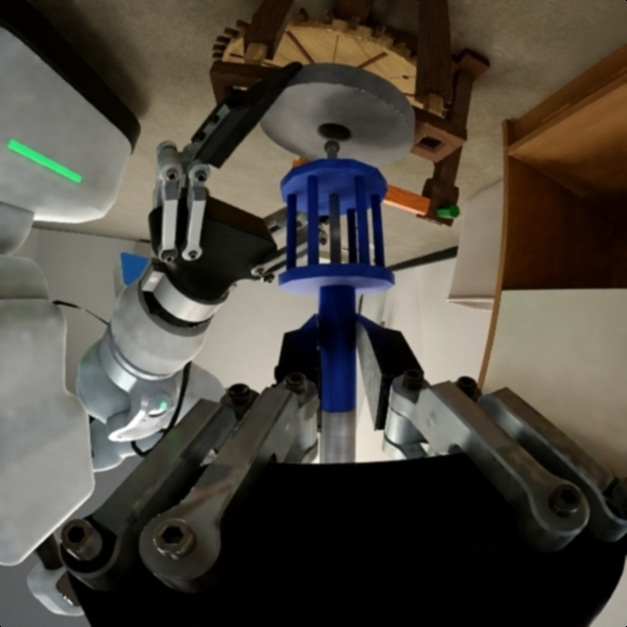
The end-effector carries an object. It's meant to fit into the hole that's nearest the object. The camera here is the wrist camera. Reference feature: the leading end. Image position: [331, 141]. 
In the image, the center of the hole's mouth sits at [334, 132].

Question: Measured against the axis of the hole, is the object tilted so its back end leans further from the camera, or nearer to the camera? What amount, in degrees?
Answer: nearer, 8°

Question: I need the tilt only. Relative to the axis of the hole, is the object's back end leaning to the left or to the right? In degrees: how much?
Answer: right, 11°
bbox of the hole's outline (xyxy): [317, 123, 351, 141]
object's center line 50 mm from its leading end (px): [335, 230]
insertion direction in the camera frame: [0.19, -0.98, -0.04]
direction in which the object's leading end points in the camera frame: [-0.01, -1.00, 0.08]
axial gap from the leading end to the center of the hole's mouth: 5.4 mm
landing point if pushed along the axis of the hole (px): [333, 133]
